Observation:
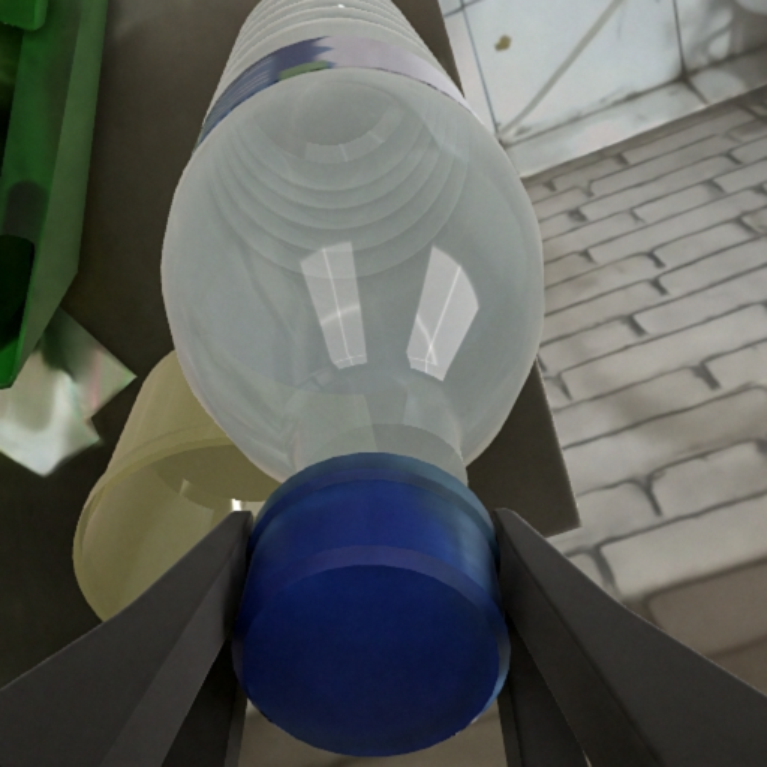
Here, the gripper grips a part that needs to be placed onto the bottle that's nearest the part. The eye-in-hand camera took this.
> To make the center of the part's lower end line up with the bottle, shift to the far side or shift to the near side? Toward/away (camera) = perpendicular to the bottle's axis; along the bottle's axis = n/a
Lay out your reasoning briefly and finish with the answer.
Leading end at (373, 560), bottle at (383, 493)
Gap along the axis ≈ 11.1 mm
Pushed straight on, it lands at (368, 507)
Its miss has a component of 12.4 px to the far side
Scale that way ≈ 4.97 px/mm
Offset = 12.4 / 4.97 = 2.5 mm
Answer: near side
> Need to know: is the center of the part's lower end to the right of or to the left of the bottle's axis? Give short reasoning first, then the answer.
Leading end at (373, 560), bottle at (383, 493)
Gap along the axis ≈ 11.1 mm
Pushed straight on, it lands at (368, 507)
Its miss has a component of 16.8 px left
Scale that way ≈ 6.56 px/mm
Offset = 16.8 / 6.56 = 2.6 mm
Answer: left
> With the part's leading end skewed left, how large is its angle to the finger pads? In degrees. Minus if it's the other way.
-1
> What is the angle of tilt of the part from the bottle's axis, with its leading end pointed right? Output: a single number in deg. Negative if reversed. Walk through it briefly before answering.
Leading end at (373, 560)
20 mm back along its center line: (370, 667)
If it were straight, that would be at (386, 681)
The difference has a component of 13.7 px left
At about 8.4 px/mm, that's 13.7 / 8.4 = 1.6 mm
Its tail end leans asin(1.6 / 20) = 5° that way, so its leading end points right
Answer: +5
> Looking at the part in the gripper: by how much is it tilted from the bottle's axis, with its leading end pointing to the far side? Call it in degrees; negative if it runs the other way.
+8
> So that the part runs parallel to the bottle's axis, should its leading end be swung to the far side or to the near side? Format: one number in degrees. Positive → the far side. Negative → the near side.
-8
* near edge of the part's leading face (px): (361, 452)
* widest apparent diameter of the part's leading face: 250 px
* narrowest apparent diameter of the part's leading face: 201 px
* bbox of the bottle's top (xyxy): [296, 423, 467, 555]
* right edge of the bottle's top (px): (469, 482)
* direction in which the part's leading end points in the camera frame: [0.01, -0.43, 0.90]
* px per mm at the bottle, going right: 6.6
